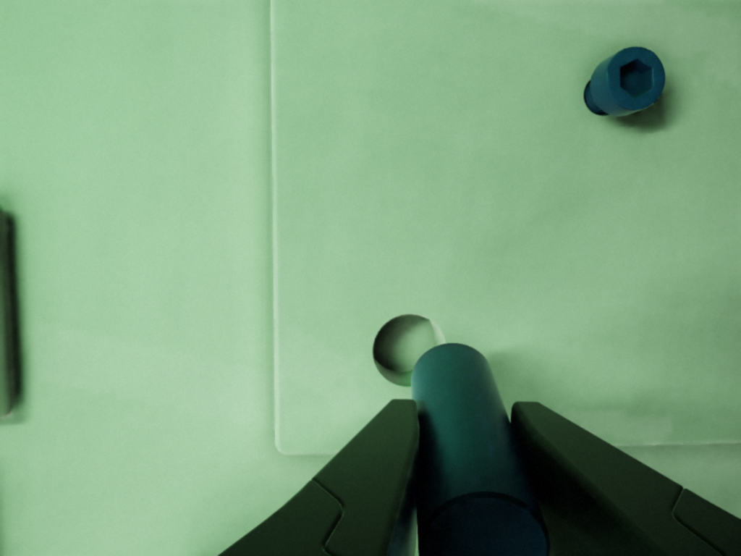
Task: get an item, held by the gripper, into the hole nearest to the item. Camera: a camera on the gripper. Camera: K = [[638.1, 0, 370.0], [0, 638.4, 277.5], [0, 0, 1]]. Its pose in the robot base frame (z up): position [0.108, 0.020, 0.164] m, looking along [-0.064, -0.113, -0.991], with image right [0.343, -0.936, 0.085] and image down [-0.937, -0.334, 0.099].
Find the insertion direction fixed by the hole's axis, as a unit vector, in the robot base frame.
[0.00, 0.00, -1.00]
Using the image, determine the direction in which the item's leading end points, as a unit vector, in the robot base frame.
[0.21, -0.05, -0.98]
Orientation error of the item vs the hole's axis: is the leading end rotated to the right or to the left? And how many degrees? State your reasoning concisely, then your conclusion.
Leading end at (451, 380)
30 mm back along its center line: (468, 465)
If it were straight, that would be at (493, 431)
The difference has a component of 24.0 px to the left
At about 6.51 px/mm, that's 24.0 / 6.51 = 3.7 mm
Its back end leans asin(3.7 / 30) = 7° that way, so its leading end points to the right
So: right, 7°
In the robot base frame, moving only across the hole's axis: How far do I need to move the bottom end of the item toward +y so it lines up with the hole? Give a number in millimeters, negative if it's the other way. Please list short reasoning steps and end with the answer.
Move to the right ≈ -5.1 mm, along [0.34, -0.94, 0.00]
Move toward the bottom of the picture ≈ -1.2 mm, along [-0.94, -0.34, 0.00]
y: -5.1 × -0.94 + -1.2 × -0.34 = 5.2 mm
So: 5.2
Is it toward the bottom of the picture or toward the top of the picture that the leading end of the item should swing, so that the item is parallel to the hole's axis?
down
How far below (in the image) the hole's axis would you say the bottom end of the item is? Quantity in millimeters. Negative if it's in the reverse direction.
1.2
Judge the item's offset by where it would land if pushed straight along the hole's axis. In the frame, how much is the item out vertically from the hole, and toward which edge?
1.2 mm, toward the bottom edge
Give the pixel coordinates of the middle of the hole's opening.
(409, 350)
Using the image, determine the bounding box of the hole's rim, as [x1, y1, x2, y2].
[373, 314, 445, 385]
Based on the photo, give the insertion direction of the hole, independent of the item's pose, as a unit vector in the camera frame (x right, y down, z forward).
[-0.08, -0.10, 0.99]
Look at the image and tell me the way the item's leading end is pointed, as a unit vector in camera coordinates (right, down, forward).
[0.04, -0.28, 0.96]
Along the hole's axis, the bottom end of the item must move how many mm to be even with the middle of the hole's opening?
Unclear from nearly end-on: roughly 12 to 28 mm. A look from the side would help.
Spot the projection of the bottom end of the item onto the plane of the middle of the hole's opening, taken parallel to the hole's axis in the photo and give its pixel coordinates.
(431, 355)
